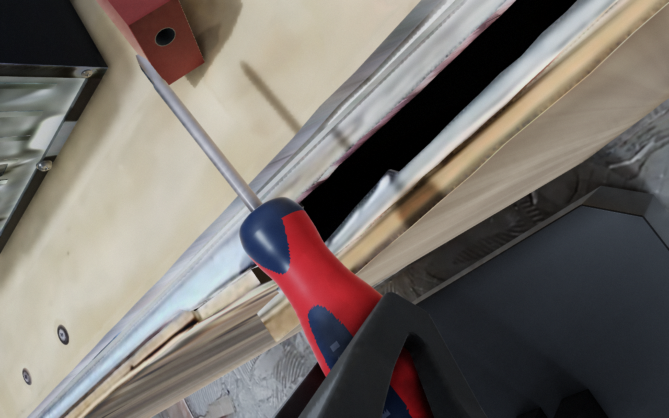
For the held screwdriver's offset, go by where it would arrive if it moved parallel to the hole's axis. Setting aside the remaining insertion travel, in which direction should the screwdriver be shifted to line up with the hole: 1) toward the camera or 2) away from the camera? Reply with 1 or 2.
2
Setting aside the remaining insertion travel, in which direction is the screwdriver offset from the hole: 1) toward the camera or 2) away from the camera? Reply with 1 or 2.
1
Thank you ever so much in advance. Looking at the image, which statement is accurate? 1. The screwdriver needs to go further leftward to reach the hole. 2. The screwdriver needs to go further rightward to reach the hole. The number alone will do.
2
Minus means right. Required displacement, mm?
-12 mm
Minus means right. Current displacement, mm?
12 mm
